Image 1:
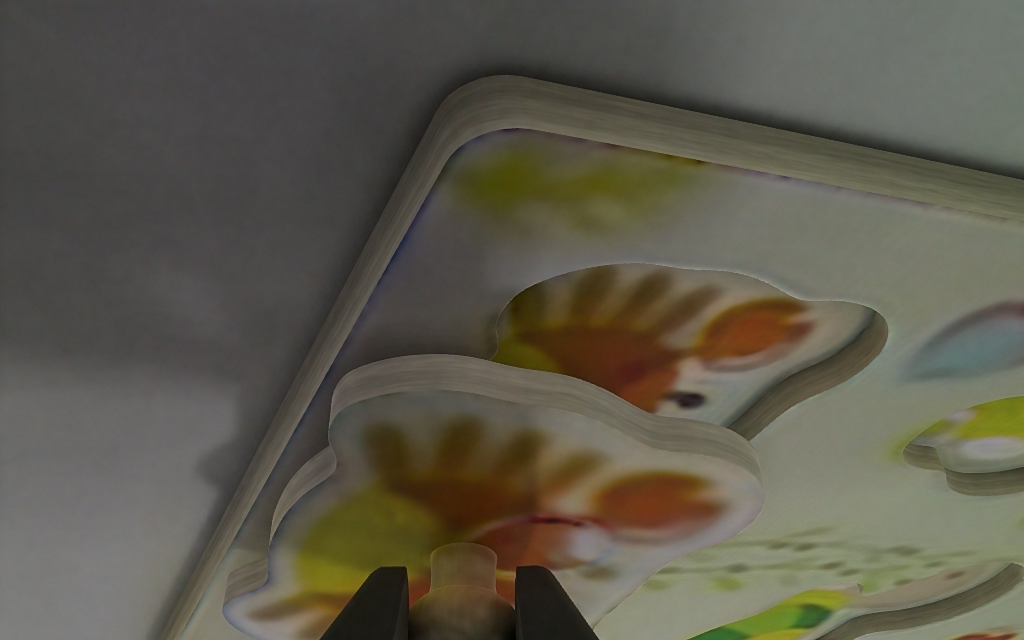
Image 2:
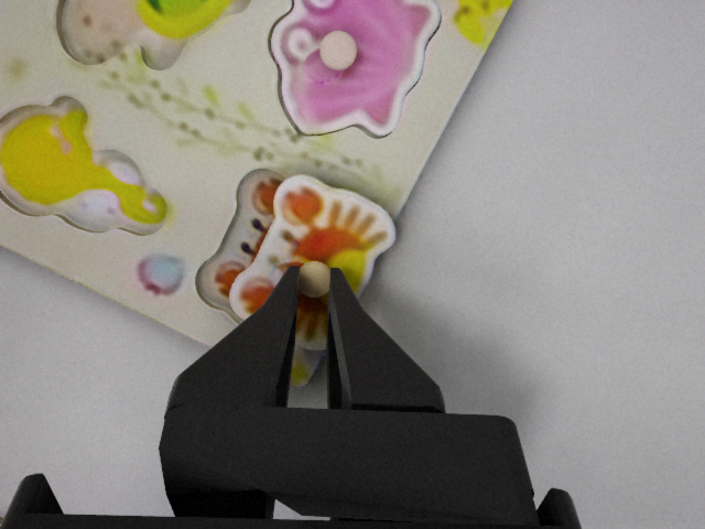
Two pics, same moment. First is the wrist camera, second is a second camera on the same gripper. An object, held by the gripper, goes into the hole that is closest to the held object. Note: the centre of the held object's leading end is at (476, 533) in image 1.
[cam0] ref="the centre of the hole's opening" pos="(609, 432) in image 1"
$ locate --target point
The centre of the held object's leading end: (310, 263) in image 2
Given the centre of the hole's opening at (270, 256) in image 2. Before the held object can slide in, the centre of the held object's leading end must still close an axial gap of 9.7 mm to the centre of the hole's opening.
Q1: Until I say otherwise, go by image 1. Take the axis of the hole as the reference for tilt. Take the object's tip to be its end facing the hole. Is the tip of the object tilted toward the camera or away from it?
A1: away
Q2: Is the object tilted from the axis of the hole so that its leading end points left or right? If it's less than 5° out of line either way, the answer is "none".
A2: right
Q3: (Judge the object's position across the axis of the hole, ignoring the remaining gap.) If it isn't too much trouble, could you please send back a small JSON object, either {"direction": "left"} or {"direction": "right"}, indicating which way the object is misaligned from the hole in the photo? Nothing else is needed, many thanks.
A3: {"direction": "left"}
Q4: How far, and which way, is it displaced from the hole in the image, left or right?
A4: 16.1 mm left
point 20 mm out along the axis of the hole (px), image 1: (647, 605)
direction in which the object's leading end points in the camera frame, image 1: [-0.01, -0.78, 0.62]
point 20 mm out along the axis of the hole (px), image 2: (258, 267)
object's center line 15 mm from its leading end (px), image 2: (310, 277)
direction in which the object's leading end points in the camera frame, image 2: [-0.07, -0.29, 0.95]
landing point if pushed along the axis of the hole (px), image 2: (314, 258)
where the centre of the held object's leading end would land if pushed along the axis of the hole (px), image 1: (465, 451)
